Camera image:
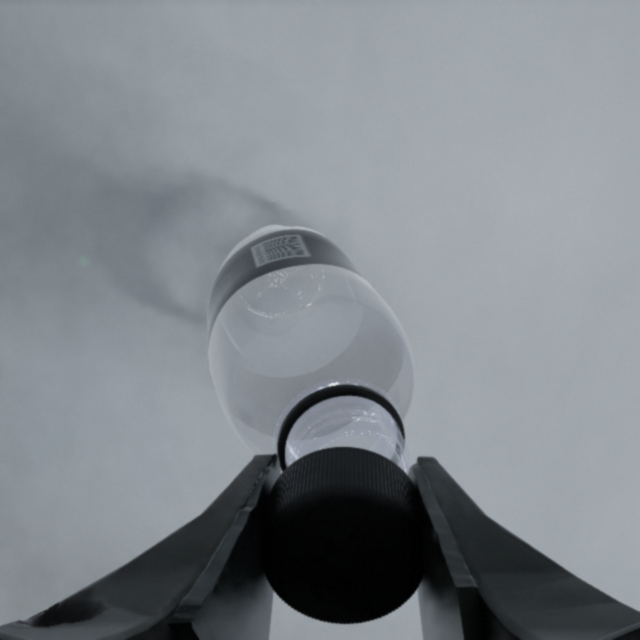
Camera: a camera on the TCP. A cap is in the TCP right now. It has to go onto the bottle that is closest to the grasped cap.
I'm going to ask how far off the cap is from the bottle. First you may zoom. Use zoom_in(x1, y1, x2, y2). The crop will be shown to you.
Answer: zoom_in(200, 340, 450, 590)
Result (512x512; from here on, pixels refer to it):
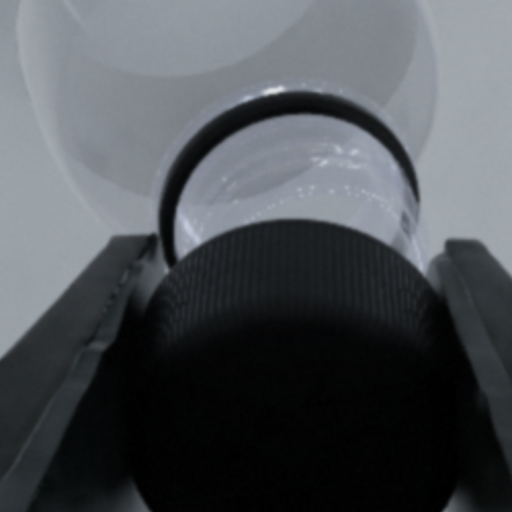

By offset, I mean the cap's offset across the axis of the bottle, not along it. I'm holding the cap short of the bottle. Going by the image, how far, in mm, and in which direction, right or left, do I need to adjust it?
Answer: 4.4 mm, right

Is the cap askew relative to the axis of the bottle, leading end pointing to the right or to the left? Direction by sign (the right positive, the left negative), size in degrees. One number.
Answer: 11

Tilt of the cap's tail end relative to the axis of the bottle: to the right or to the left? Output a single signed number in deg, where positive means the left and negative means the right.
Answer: 11

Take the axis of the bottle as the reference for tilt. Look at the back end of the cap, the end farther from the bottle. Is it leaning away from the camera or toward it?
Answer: Toward it

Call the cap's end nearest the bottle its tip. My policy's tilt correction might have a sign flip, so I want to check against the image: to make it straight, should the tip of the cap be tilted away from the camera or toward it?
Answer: The tip should be tilted toward the camera.

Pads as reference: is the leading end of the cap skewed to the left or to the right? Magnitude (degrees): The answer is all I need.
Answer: 0 degrees

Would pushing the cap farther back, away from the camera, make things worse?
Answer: No
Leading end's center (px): (295, 354)
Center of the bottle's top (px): (317, 286)
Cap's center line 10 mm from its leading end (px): (294, 424)
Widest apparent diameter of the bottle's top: 232 px
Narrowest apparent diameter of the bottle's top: 193 px
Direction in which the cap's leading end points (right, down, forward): [0.04, -0.35, 0.94]
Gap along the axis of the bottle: 15.6 mm
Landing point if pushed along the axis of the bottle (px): (265, 265)
